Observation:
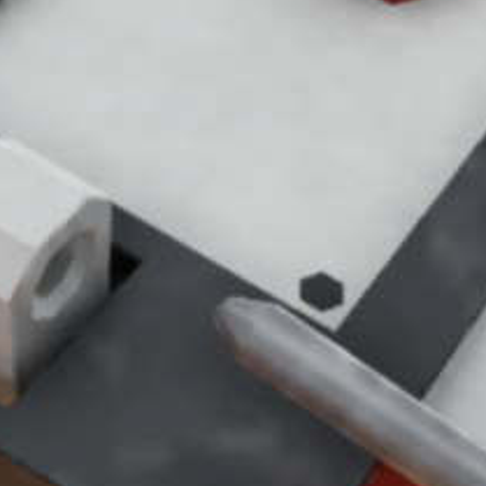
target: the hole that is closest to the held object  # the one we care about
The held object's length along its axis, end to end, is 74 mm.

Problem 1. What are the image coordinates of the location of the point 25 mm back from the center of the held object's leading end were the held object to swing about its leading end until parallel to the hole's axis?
(453, 445)
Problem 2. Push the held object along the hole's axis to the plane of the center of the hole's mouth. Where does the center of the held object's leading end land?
(68, 217)
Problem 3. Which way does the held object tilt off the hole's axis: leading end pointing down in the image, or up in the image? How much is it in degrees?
up, 4°
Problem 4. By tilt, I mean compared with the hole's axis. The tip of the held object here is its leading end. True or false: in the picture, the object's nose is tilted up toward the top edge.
True
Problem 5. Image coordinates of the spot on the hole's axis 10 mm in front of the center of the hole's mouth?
(150, 325)
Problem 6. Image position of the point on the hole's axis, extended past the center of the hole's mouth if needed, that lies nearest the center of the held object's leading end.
(209, 360)
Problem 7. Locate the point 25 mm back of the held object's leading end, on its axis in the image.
(444, 460)
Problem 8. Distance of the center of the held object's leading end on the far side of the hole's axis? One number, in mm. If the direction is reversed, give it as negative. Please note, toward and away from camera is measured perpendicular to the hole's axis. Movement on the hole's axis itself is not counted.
-6.6
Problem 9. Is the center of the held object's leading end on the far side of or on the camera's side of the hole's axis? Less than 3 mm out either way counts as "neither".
camera's side
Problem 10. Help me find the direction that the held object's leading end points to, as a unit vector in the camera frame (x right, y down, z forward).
[-0.83, -0.56, 0.00]
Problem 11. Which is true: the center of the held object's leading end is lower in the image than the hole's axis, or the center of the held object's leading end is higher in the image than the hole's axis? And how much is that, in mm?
higher, 4.8 mm
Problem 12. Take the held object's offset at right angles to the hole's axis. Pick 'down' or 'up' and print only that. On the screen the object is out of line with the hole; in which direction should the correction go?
down
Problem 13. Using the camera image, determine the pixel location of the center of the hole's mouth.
(63, 273)
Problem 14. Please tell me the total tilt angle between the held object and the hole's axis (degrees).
5°
